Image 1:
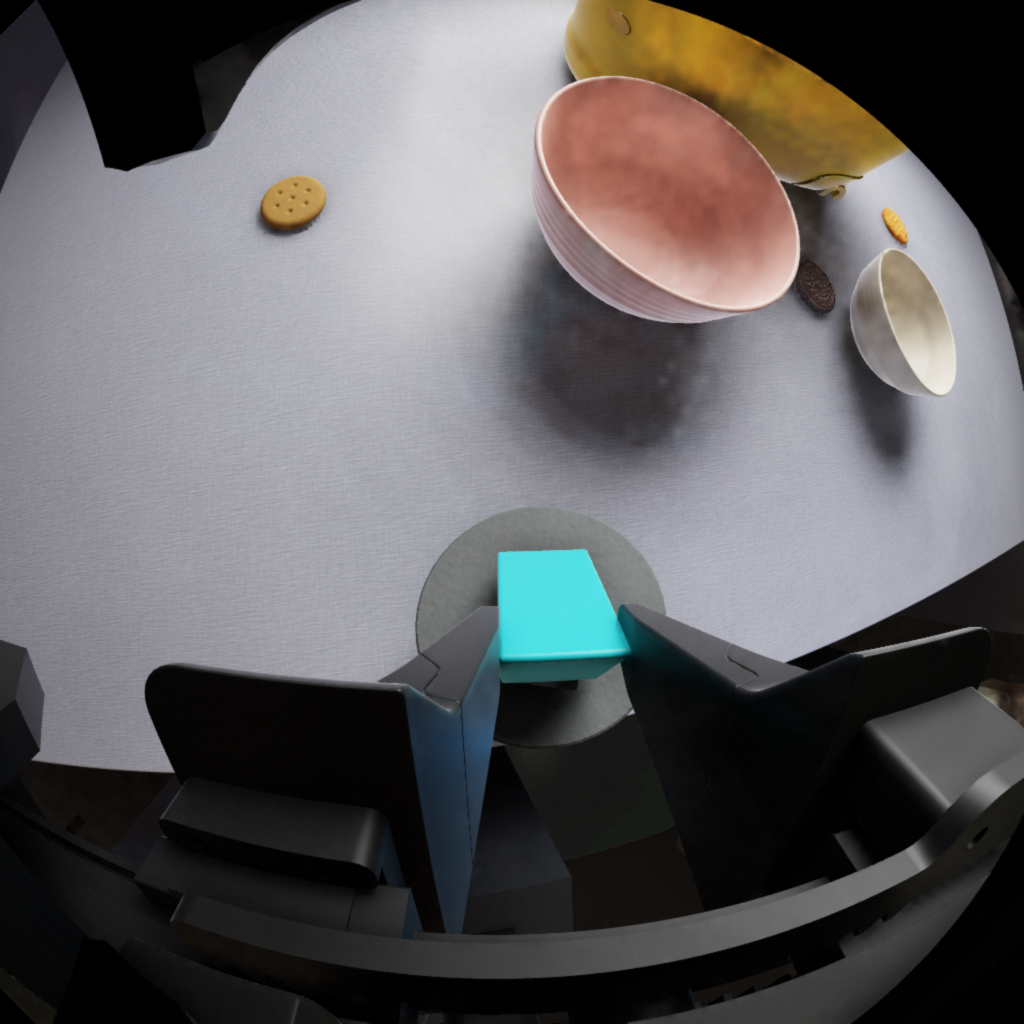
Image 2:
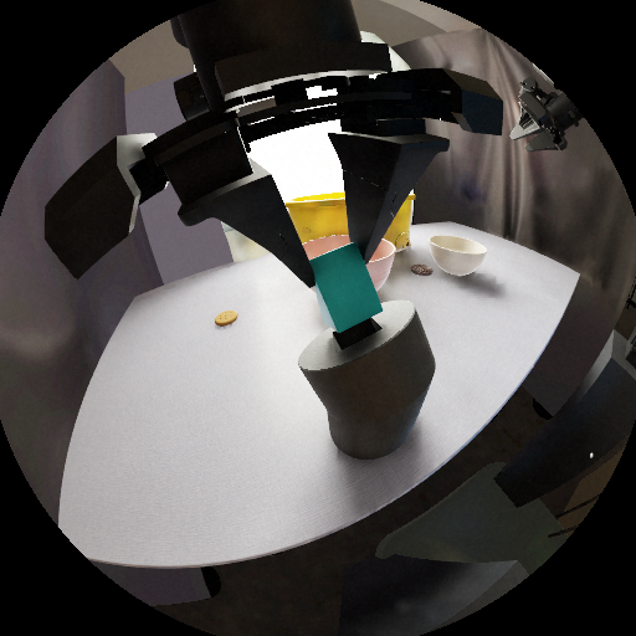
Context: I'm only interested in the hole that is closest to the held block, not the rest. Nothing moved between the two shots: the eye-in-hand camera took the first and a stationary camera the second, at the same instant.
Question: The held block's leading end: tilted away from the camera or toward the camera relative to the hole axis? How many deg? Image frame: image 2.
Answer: Toward, 1 degree
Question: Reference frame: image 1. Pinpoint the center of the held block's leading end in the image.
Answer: (546, 614)
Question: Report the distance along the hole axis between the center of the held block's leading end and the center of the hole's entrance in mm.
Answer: 8 mm
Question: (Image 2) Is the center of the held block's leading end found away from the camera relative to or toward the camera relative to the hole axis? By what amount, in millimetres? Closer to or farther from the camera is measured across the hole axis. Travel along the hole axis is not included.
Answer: 0 mm
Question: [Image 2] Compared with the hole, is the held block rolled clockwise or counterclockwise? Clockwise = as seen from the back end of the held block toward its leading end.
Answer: Counterclockwise
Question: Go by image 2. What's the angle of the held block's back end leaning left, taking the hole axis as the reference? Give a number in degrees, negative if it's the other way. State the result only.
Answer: -5
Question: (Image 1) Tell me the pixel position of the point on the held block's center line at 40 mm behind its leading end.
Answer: (559, 567)
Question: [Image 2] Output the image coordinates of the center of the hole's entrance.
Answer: (353, 330)
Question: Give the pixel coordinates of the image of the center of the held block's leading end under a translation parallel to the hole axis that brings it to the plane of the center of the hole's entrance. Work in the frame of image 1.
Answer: (546, 621)
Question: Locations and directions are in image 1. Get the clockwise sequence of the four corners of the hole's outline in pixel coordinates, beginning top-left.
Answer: (506, 553), (593, 564), (576, 690), (483, 676)
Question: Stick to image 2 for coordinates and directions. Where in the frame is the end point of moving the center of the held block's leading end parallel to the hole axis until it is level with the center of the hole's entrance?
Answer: (356, 329)
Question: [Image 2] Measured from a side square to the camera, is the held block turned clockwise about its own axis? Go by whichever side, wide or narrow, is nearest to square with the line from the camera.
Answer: No
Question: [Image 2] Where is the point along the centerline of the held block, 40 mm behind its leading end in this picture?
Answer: (324, 258)
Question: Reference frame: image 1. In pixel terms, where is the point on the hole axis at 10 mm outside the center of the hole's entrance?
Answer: (539, 611)
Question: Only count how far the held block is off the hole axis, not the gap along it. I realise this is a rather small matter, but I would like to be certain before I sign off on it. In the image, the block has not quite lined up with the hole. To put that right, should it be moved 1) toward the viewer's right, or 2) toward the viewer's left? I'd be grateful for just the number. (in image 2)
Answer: 2
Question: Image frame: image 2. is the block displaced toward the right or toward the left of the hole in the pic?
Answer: toward the right
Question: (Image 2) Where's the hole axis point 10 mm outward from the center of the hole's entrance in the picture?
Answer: (346, 317)
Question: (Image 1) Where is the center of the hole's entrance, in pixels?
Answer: (540, 619)
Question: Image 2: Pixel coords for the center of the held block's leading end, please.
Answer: (350, 318)
